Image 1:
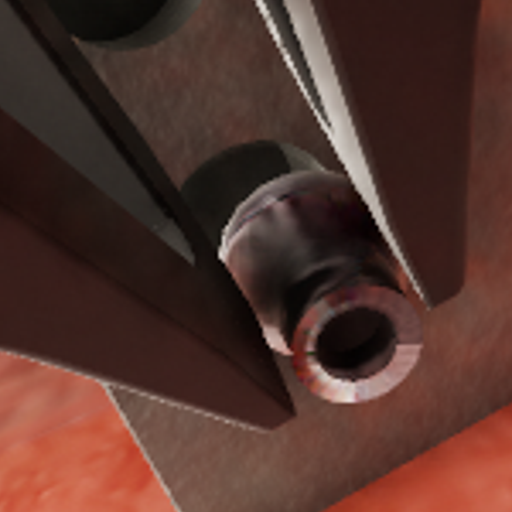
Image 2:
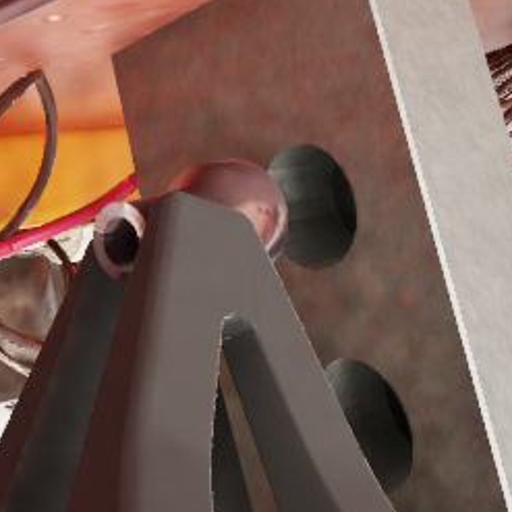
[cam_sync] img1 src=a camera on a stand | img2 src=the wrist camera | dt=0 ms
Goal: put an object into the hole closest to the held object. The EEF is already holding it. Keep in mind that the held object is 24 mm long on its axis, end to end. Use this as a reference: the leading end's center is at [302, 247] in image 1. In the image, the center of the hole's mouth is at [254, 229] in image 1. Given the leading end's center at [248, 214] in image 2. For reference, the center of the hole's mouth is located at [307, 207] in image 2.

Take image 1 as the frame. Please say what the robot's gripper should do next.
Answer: Swing the object's back end 10° to the right and 4° toward the top of the picture, pivoting on its leading end. Move the object 0.2 cm to the left. Then push it straight in.
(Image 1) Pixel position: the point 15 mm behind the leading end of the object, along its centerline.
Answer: [329, 303]
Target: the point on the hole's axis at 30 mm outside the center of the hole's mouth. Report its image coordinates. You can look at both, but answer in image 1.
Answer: [364, 311]
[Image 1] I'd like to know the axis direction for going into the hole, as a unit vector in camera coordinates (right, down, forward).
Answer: [-0.24, -0.37, 0.90]
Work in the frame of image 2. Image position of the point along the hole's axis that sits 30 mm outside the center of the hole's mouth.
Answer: [134, 242]
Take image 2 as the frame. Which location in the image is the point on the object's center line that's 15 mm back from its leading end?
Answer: [175, 230]
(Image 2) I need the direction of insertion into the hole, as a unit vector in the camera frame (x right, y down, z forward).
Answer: [0.81, -0.04, 0.58]
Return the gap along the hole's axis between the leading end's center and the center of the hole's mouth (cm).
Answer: 0.9
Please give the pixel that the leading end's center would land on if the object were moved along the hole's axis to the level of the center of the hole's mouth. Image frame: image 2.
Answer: [297, 204]
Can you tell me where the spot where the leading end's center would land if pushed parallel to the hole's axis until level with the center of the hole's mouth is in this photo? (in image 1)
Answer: [271, 226]
